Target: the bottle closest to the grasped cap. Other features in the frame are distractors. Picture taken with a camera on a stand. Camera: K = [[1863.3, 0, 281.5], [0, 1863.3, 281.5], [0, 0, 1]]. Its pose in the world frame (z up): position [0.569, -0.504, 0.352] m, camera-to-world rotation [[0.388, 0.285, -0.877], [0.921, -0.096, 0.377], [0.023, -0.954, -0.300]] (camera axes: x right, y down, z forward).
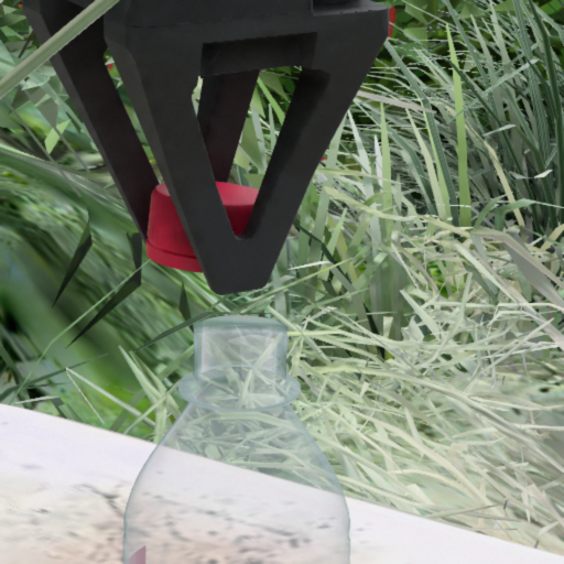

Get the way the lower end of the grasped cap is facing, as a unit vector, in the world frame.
[0.02, -0.09, -1.00]
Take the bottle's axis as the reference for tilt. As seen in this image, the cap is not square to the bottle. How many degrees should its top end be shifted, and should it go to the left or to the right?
4.3 degrees, to the left
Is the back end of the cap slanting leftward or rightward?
It slants rightward.
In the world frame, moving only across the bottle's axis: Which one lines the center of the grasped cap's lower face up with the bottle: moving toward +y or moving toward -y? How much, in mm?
9.3 mm +y
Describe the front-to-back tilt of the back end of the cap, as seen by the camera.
Leaning away from the camera
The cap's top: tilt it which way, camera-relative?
Toward the camera.
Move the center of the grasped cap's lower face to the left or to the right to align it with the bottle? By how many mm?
9.2 mm right
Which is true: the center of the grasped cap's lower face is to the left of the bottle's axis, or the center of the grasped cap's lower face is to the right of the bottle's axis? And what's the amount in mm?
9.2 mm left
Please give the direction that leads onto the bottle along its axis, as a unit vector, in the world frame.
[0.00, 0.00, -1.00]
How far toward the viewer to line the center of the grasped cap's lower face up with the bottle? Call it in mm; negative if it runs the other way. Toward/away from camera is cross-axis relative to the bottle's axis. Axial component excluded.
-2.0
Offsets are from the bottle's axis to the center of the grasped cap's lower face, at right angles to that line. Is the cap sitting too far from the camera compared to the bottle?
No
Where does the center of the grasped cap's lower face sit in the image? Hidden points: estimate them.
(206, 258)
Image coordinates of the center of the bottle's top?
(240, 330)
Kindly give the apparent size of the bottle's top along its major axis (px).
94
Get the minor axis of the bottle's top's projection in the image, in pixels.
30
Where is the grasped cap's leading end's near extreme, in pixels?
(206, 273)
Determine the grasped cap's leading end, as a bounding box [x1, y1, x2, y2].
[145, 243, 266, 274]
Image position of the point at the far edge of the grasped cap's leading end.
(207, 244)
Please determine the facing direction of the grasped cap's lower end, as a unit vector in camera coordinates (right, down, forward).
[-0.10, 0.96, 0.25]
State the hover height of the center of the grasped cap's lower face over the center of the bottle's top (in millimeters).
20.4
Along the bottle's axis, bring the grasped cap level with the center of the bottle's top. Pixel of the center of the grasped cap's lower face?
(205, 332)
